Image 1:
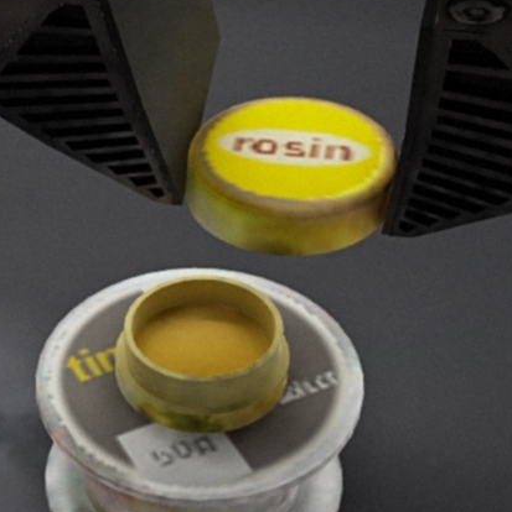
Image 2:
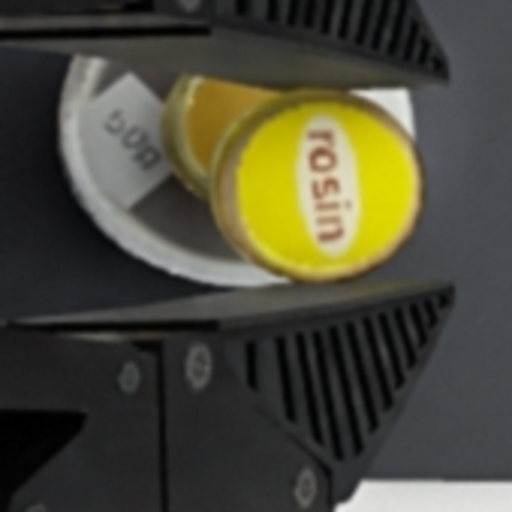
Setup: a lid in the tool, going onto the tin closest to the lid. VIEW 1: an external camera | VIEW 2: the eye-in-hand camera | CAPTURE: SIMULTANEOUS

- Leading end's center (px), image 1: (286, 193)
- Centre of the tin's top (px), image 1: (202, 325)
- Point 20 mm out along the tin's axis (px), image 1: (208, 232)
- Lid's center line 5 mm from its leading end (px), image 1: (290, 165)
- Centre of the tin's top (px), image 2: (266, 126)
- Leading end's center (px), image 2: (315, 186)
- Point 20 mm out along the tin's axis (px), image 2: (287, 119)
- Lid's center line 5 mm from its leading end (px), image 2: (322, 186)
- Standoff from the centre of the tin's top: 27.4 mm
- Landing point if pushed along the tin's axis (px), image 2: (284, 190)
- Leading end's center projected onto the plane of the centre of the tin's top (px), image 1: (270, 326)
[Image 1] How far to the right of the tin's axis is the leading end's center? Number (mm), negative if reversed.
11.3
